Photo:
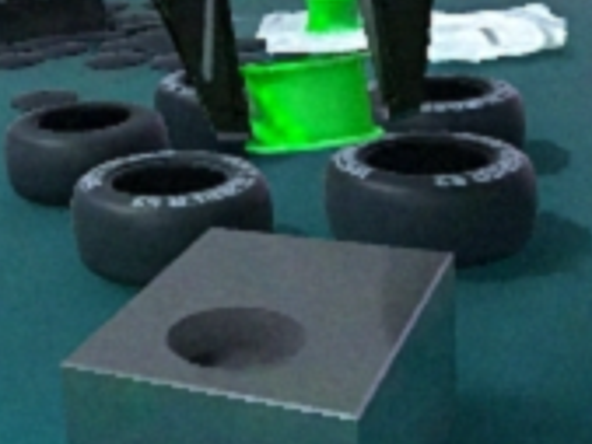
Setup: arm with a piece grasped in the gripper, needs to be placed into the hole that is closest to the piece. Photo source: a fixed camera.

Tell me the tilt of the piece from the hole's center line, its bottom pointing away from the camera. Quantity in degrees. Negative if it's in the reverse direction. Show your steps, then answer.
Bottom at (313, 141)
10 mm back along its center line: (304, 75)
If it were straight, that would be at (310, 76)
The difference has a component of 3.0 px further from the camera
At about 1.61 px/mm, that's 3.0 / 1.61 = 1.9 mm
Its tail end leans asin(1.9 / 10) = 11° that way, so its bottom points nearer to the camera
Final answer: -11

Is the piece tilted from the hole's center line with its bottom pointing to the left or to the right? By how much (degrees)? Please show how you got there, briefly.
Bottom at (313, 141)
10 mm back along its center line: (304, 75)
If it were straight, that would be at (310, 76)
The difference has a component of 5.3 px to the left
At about 6.93 px/mm, that's 5.3 / 6.93 = 0.8 mm
Its tail end leans asin(0.8 / 10) = 5° that way, so its bottom points to the right
Final answer: Right, 5°

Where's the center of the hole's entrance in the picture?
(235, 336)

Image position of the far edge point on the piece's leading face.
(311, 134)

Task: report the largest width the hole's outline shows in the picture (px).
141 px

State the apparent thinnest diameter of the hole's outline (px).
62 px

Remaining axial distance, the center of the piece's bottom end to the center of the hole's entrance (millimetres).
30.9 mm

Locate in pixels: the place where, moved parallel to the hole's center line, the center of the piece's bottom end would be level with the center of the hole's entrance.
(323, 332)
